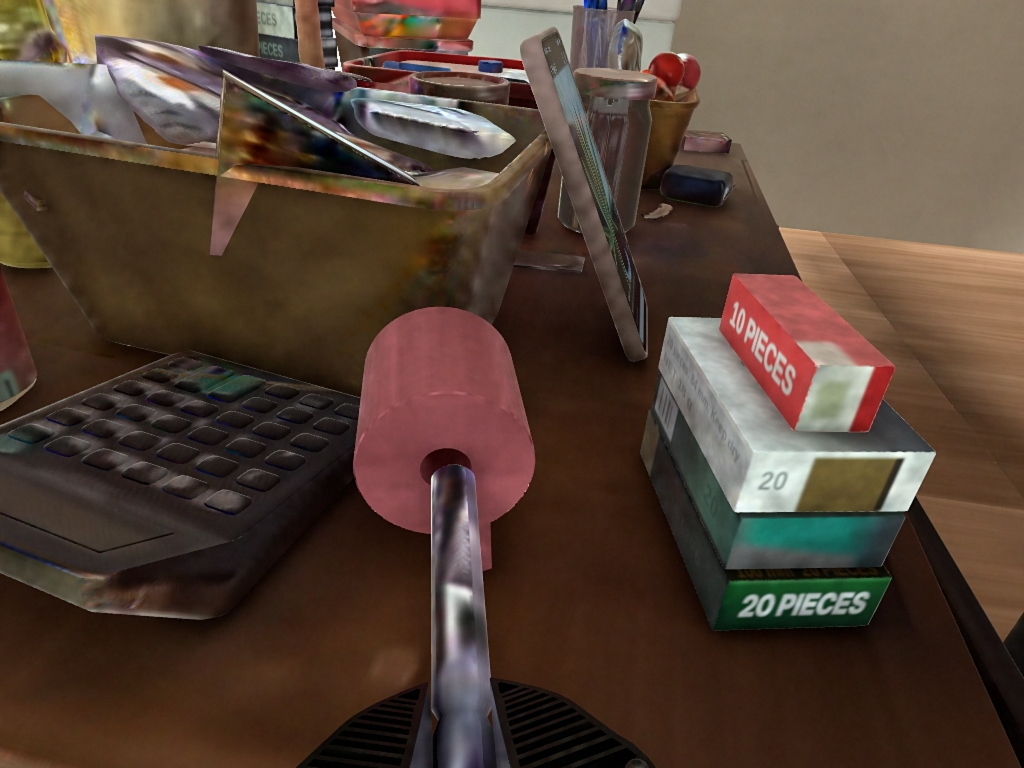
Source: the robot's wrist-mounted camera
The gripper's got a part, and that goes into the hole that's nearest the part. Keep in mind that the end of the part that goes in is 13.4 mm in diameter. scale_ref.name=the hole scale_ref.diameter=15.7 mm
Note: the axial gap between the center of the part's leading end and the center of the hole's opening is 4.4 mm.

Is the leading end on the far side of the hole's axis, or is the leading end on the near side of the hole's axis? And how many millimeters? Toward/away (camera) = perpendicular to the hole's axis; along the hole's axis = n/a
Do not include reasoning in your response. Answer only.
2 mm to the near side
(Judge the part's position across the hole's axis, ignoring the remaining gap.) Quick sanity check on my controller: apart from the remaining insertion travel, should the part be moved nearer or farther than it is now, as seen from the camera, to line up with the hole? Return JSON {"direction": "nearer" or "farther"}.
{"direction": "farther"}
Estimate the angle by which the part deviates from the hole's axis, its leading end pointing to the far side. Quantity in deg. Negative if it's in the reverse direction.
-12
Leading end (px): (452, 472)
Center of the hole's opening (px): (445, 468)
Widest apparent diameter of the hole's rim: 52 px
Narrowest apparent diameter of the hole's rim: 40 px
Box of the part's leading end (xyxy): [434, 460, 471, 483]
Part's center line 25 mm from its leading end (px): (455, 544)
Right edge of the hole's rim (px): (471, 466)
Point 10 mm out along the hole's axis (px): (447, 490)
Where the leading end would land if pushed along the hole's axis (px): (452, 463)
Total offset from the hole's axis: 3 mm
